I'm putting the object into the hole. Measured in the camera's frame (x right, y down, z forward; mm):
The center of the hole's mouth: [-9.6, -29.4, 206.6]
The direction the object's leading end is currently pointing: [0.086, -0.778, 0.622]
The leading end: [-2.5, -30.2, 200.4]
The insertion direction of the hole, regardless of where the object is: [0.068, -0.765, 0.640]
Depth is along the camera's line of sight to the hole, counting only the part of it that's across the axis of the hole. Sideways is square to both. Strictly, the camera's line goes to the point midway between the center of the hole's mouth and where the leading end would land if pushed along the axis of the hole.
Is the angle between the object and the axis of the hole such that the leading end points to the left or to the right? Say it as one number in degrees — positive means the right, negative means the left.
1

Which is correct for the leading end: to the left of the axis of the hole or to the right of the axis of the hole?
Right

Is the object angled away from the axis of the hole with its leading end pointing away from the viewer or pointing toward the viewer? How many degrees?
1° toward

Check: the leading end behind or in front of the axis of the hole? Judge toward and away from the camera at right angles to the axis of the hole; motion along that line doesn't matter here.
In front
